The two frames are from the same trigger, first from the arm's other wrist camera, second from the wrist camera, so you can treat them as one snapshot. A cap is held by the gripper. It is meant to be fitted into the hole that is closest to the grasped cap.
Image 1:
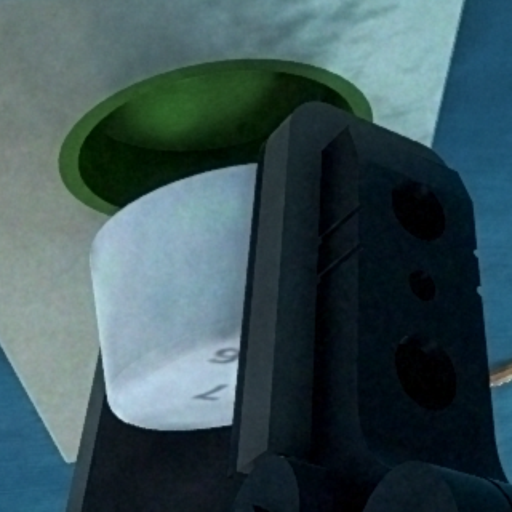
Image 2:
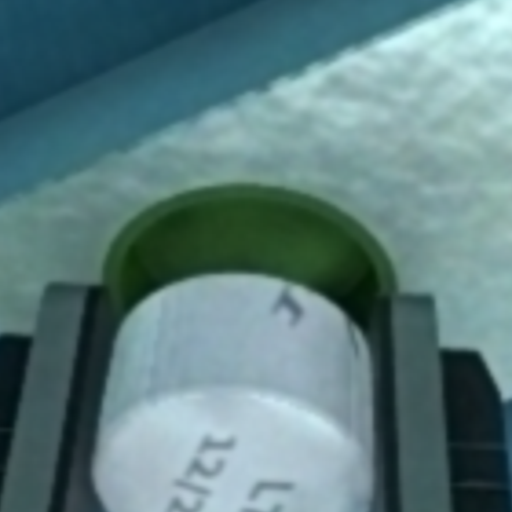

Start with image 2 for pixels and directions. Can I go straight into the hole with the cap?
No. Swing the cap's tail end 2.5° away from the camera, pivoting on its leading end. Then push it straight in.
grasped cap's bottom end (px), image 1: (229, 231)
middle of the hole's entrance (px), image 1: (221, 150)
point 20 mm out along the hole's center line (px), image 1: (243, 304)
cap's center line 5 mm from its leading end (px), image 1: (236, 271)
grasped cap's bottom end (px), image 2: (242, 366)
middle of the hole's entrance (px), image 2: (249, 293)
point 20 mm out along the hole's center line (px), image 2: (238, 426)
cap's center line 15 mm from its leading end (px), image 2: (232, 473)
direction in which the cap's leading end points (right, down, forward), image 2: [0.05, -0.50, 0.86]
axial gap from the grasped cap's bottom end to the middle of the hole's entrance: 11 mm
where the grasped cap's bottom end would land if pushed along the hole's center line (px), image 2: (248, 296)
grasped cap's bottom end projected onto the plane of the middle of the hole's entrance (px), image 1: (218, 149)
